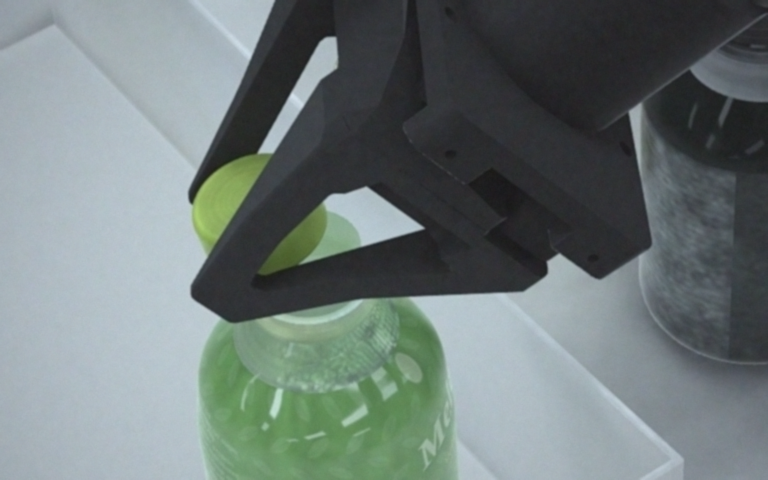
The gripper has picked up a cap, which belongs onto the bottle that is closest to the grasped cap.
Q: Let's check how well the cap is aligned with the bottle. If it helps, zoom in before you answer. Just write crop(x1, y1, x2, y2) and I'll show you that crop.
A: crop(100, 100, 440, 440)
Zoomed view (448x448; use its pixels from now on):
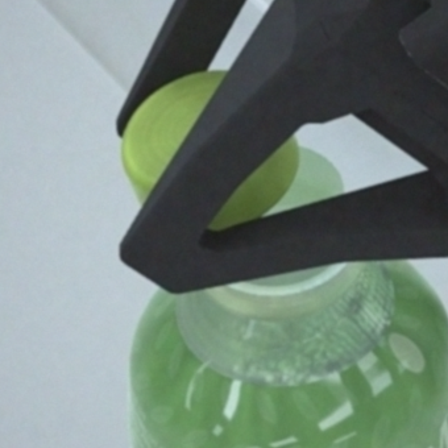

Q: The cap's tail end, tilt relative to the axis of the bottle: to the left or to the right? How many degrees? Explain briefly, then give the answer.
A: Lower end at [218, 172]
10 mm back along its center line: [201, 135]
If it were straight, that would be at [213, 133]
The difference has a component of 12.4 px to the left
At about 5.7 px/mm, that's 12.4 / 5.7 = 2.2 mm
Its tail end leans asin(2.2 / 10) = 13° that way, so its lower end points to the right
Final answer: left, 13 deg
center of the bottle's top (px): [272, 195]
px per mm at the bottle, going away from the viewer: 4.1
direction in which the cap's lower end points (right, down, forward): [0.27, 0.65, 0.71]
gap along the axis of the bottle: 7.1 mm
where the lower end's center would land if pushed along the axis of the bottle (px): [221, 199]
